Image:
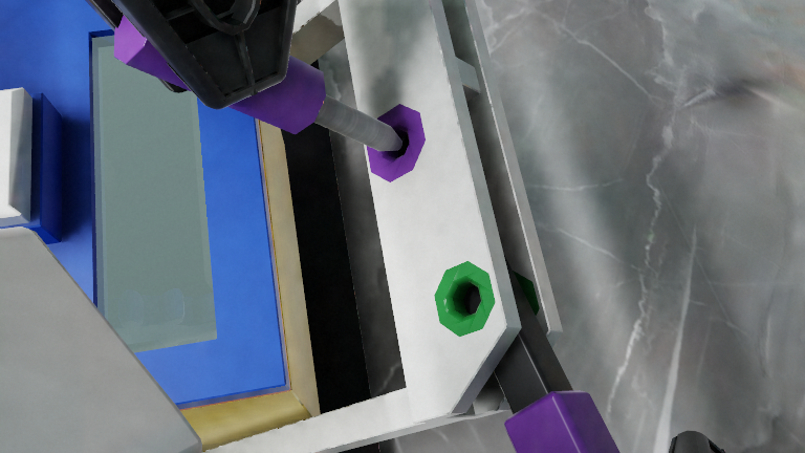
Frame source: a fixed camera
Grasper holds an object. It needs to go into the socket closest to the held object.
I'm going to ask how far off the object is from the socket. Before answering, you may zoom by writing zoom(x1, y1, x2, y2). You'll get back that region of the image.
zoom(260, 60, 450, 250)
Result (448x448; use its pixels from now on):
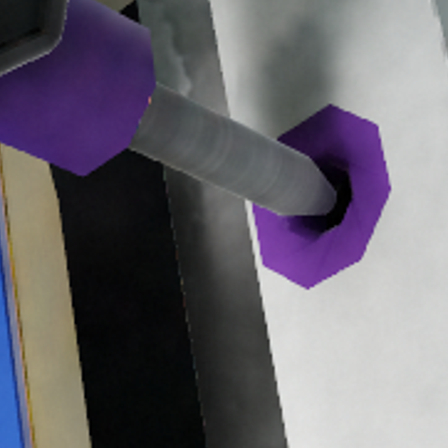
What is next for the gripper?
Tilt the object's tail end 3° toward the bottom of the picture, pivoting on its leading end. Move the object 2.6 mm further from the camera. Then push it straight in.
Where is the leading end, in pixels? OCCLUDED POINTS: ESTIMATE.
[328, 201]
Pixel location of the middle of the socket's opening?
[318, 196]
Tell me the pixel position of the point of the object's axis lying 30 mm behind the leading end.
[84, 88]
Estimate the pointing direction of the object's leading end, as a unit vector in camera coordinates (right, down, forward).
[0.65, 0.22, 0.72]
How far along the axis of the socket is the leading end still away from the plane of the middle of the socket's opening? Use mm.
1.1 mm
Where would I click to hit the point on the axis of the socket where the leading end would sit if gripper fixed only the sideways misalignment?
[310, 193]
